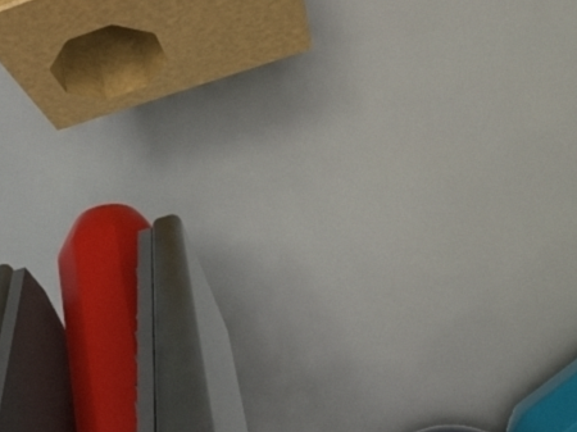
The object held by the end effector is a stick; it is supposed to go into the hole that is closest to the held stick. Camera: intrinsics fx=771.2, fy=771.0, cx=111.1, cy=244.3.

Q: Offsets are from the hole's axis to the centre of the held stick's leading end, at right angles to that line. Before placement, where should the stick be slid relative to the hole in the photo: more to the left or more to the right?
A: It should be slid more to the right.

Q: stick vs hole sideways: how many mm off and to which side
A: 4 mm, left

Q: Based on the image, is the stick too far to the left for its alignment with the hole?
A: Yes

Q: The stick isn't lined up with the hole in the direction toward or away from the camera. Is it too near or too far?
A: Too far

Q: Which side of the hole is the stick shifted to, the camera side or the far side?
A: The far side, 14 mm.

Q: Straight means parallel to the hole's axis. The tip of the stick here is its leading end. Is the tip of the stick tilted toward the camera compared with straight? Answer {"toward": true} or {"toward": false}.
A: {"toward": false}

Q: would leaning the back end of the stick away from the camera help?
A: yes

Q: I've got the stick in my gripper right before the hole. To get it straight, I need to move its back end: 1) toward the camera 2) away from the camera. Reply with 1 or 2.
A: 2
